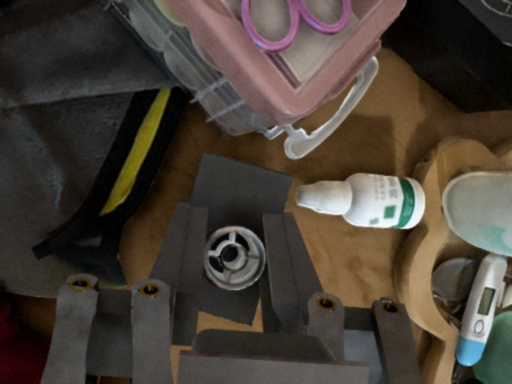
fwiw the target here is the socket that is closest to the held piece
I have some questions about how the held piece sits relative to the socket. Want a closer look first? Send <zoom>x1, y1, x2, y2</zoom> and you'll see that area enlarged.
<zoom>150, 180, 290, 320</zoom>
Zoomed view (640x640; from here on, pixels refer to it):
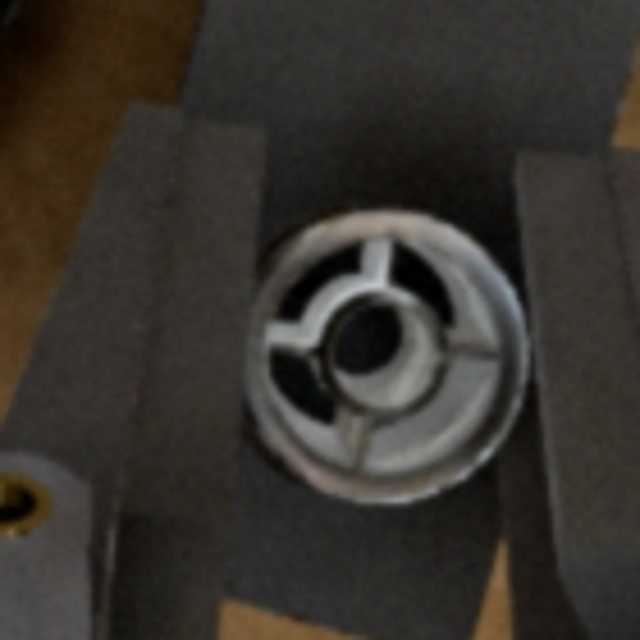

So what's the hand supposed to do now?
Tilt the held piece's back end 10° left and 2° down in the image, pivoting on its leading end. Shift the held piece 1 mm left and 4 mm down in the image. Then guide it straight in.

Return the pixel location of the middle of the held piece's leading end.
[358, 331]

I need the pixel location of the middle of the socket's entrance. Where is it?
[348, 366]

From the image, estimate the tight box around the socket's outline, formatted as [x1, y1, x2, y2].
[221, 237, 477, 494]

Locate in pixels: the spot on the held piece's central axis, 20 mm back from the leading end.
[372, 345]

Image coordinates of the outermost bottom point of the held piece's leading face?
[358, 460]

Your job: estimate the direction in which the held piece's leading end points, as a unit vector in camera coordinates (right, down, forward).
[-0.12, 0.06, 0.99]

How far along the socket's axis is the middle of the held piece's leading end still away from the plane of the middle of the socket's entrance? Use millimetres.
Unclear from nearly end-on: probably 0 to 13 mm. A look from the side would help.

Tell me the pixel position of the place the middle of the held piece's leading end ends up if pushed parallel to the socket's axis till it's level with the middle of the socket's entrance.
[363, 326]

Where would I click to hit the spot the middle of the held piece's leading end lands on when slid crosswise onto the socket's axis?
[343, 372]

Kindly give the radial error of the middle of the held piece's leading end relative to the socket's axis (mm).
4
